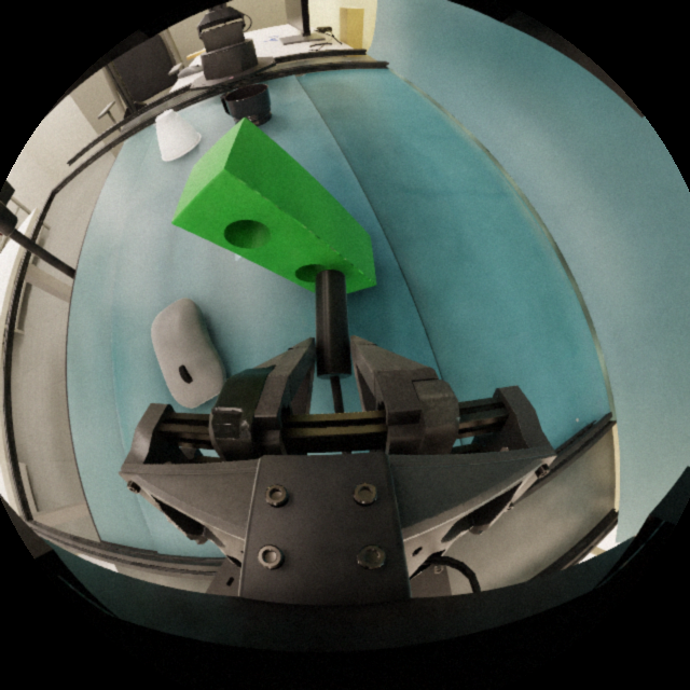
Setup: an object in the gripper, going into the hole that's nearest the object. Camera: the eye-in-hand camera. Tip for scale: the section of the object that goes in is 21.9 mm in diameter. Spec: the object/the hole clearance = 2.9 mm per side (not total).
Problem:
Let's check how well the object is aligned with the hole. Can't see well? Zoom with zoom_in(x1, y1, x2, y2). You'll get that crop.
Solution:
zoom_in(250, 220, 400, 370)
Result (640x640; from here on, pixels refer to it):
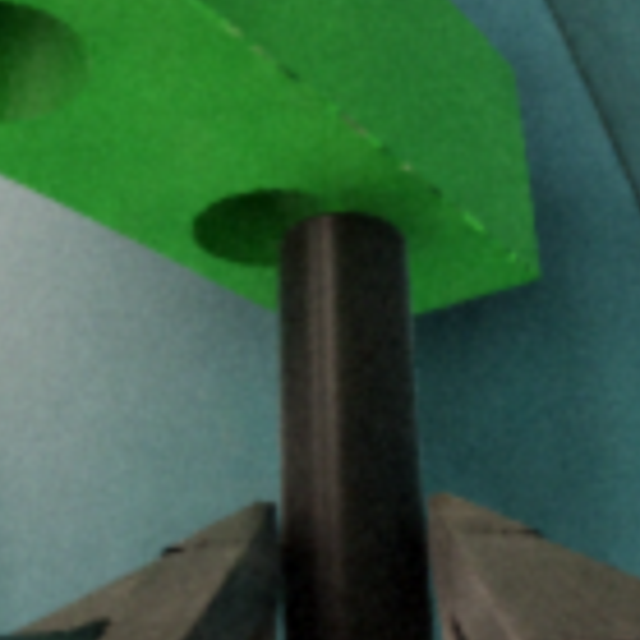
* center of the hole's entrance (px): [272, 230]
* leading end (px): [342, 245]
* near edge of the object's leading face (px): [342, 208]
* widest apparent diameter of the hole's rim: 162 px
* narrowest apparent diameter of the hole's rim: 77 px
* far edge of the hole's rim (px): [275, 266]
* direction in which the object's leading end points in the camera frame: [-0.06, -0.95, 0.31]
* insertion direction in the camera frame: [-0.06, -0.97, 0.22]
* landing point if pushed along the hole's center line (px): [341, 225]
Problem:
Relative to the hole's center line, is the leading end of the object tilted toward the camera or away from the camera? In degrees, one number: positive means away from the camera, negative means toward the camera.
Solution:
+5
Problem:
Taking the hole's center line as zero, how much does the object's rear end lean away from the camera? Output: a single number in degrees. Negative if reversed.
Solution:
-5
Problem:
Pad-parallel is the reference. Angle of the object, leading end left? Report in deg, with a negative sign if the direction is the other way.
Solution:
0
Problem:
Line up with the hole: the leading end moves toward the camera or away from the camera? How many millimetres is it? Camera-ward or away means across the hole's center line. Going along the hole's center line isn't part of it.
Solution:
away, 0.9 mm
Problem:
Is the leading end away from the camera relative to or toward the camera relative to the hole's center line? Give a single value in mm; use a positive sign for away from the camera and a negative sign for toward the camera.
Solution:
-0.9
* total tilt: 5 deg
